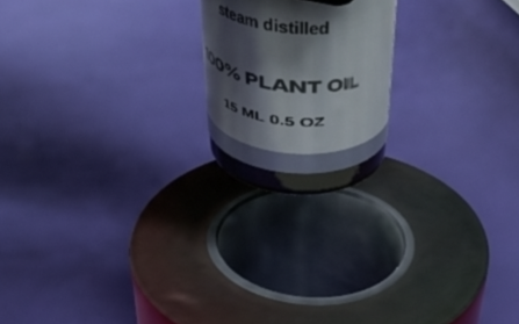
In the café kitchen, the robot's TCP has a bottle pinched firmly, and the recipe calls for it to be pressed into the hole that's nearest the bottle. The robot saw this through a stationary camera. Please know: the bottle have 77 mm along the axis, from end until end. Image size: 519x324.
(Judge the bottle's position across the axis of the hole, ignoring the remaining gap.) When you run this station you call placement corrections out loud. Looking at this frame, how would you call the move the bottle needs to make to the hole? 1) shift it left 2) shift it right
2
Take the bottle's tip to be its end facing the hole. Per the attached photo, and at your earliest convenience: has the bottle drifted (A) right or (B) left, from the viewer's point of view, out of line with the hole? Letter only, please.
B
